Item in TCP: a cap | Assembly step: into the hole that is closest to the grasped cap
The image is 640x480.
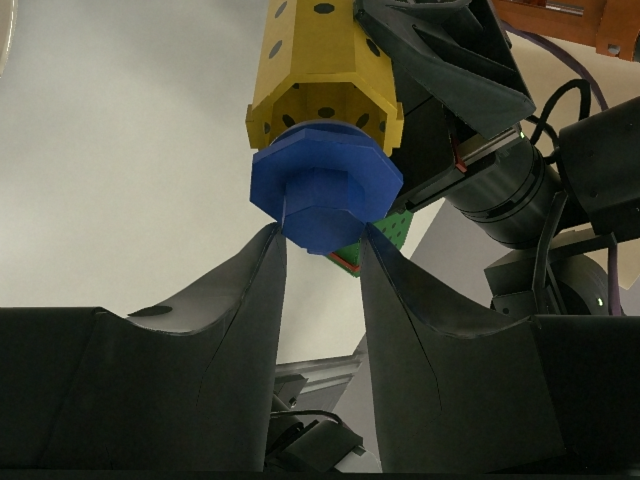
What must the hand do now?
Tilt the cap's back end 5 degrees toward the camera, pivoting on its leading end. Move the cap 5.0 mm toward the camera. Then slide it straight in.
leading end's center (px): (324, 157)
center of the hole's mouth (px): (324, 135)
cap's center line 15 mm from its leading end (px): (323, 193)
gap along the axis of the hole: 5.0 mm
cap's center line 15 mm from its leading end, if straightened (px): (323, 190)
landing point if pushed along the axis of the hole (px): (324, 146)
